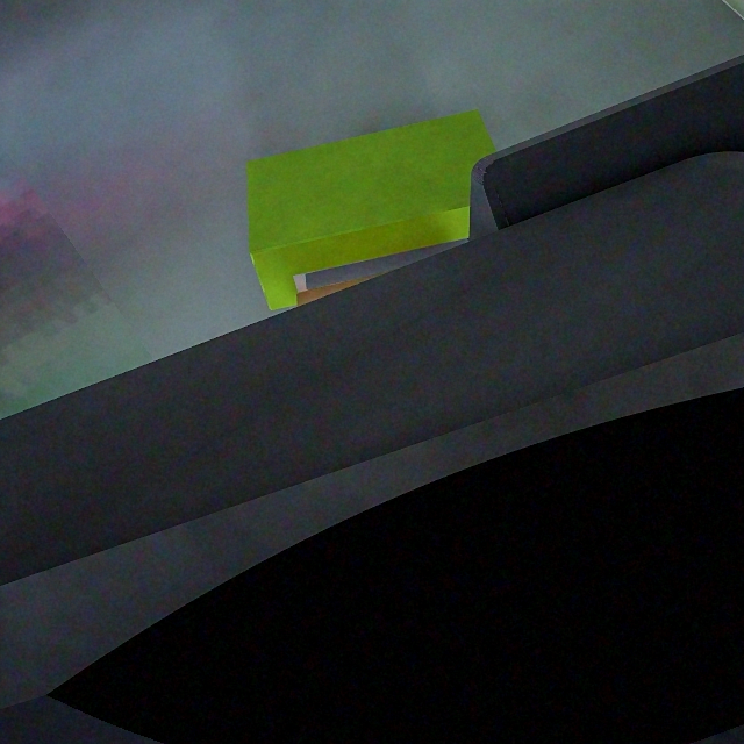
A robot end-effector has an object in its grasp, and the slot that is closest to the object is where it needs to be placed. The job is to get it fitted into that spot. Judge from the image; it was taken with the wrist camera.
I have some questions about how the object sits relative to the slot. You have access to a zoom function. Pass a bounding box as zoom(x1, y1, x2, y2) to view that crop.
zoom(190, 20, 570, 400)
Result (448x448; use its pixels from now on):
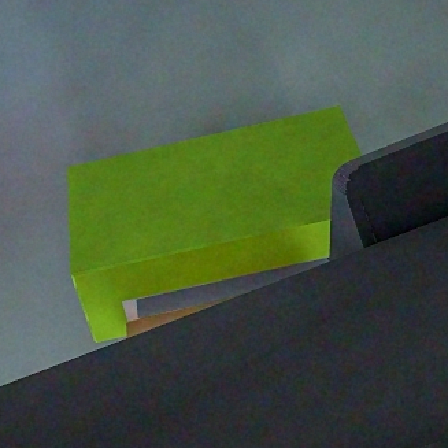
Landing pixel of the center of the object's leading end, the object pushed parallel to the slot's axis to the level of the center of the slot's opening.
(221, 303)
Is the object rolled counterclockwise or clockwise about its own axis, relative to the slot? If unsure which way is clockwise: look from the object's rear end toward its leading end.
Counterclockwise
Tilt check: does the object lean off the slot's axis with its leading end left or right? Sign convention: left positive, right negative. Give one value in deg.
0
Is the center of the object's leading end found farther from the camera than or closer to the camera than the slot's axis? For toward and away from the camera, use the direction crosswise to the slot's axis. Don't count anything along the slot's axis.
Farther
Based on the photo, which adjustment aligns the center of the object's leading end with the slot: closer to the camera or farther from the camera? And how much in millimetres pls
Closer, 3 mm
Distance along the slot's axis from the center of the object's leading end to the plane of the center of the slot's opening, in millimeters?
1 mm
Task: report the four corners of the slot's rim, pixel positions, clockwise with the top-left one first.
(132, 300), (331, 256), (333, 275), (138, 318)
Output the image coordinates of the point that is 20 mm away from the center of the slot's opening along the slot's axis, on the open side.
(251, 370)
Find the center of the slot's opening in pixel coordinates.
(233, 287)
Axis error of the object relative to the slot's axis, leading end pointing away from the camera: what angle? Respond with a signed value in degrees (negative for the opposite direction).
+8
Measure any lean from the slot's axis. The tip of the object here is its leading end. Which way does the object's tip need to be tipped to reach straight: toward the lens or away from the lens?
Toward the lens, by 8°.
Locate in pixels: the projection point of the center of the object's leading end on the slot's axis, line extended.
(234, 290)
